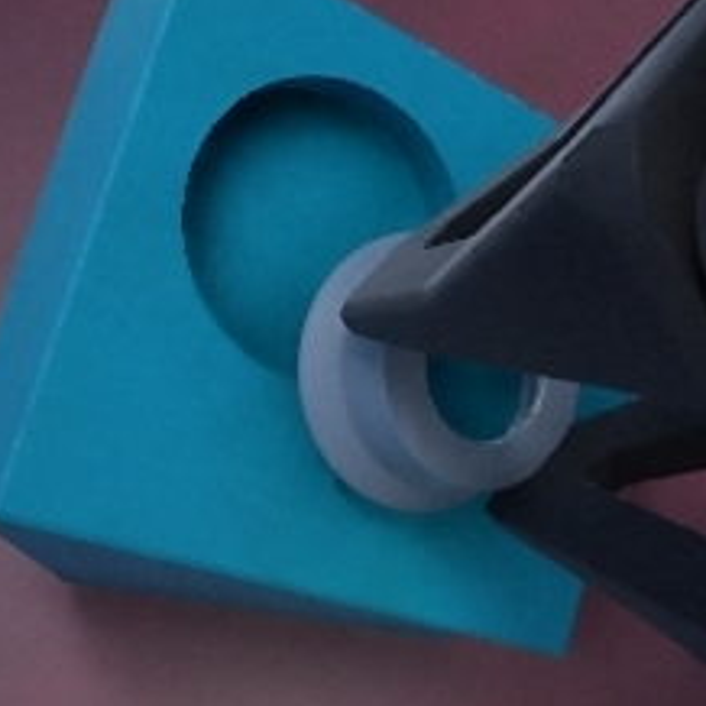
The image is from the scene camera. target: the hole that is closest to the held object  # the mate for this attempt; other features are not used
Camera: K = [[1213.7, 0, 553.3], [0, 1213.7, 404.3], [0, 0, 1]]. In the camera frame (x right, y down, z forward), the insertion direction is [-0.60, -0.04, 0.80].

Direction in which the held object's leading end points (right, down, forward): [-0.63, 0.00, 0.78]
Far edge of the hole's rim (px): (462, 229)
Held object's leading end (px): (423, 372)
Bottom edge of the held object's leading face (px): (435, 510)
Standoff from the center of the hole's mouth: 3.2 mm
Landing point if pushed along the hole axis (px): (411, 371)
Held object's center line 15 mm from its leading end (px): (487, 369)

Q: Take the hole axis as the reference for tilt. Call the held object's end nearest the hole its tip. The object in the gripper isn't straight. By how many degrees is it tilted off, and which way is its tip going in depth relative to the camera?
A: 2.4°, tip toward the camera

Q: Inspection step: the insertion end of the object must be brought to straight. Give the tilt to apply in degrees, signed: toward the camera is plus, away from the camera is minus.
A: -2.4°

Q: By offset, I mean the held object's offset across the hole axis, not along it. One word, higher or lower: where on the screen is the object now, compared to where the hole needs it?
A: lower

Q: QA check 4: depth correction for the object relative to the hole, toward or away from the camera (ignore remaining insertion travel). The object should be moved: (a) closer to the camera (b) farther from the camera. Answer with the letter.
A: a

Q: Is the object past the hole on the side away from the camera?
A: Yes
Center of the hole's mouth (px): (333, 232)
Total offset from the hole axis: 22.1 mm
